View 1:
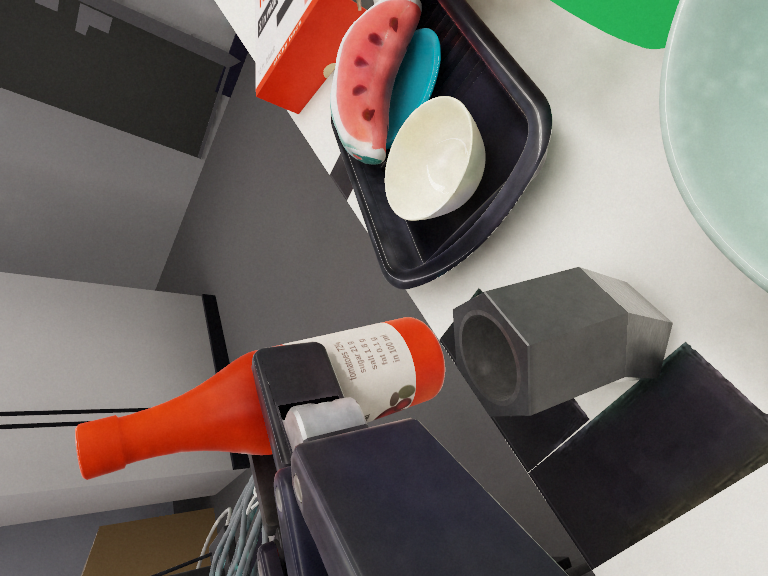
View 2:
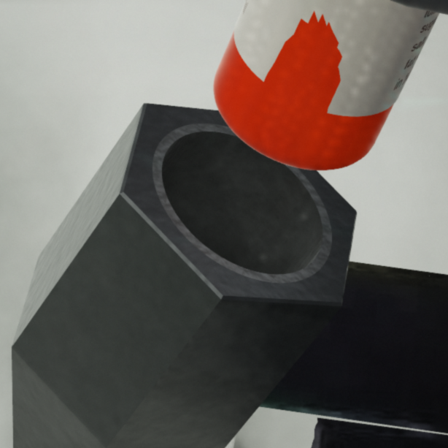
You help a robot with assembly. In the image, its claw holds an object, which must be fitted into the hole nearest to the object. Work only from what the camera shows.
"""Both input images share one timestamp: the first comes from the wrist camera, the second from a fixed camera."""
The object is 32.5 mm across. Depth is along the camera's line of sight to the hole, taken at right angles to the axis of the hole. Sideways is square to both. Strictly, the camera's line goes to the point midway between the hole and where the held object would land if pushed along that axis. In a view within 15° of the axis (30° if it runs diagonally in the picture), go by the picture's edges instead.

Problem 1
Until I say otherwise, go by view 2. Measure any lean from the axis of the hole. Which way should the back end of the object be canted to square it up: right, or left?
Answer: It should be canted right.
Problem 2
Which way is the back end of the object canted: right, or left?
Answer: It's canted left.
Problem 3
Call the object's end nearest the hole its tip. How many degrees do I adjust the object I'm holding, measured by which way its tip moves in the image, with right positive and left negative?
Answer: -10°
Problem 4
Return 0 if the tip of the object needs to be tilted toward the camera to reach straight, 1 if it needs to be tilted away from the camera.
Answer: 1
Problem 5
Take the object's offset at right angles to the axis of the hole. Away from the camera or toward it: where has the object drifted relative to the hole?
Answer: Toward it
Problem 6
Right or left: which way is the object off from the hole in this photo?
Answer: It's off to the left.
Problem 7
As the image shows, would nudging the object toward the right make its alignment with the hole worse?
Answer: No
